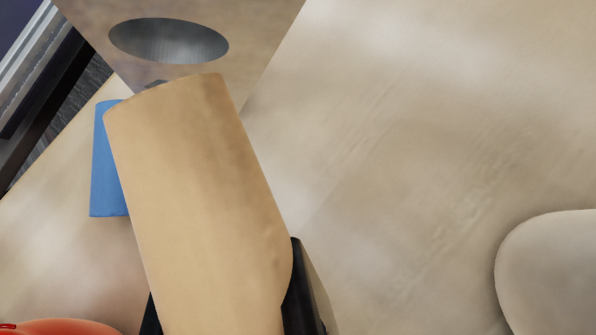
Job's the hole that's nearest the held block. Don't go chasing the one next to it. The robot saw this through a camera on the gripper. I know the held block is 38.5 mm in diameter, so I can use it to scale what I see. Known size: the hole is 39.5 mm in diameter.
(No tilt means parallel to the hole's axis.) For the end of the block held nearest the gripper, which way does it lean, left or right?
right
